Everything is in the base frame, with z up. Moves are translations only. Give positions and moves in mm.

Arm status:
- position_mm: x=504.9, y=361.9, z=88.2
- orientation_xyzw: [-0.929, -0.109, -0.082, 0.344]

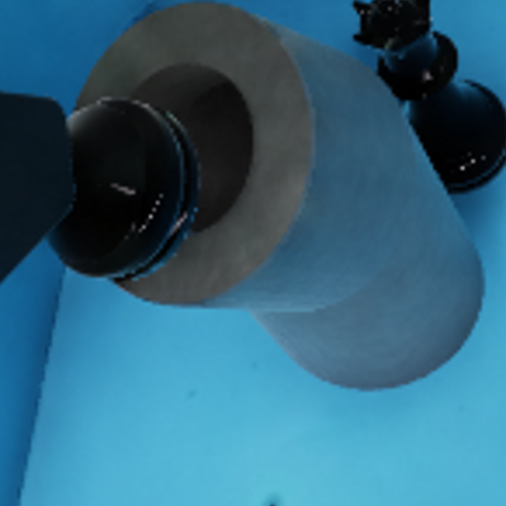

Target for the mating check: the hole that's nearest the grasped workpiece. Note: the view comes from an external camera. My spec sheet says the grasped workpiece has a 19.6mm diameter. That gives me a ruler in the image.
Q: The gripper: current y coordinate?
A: 361.9

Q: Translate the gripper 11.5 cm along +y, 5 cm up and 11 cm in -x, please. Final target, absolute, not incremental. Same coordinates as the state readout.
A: x=394.9, y=476.9, z=138.2
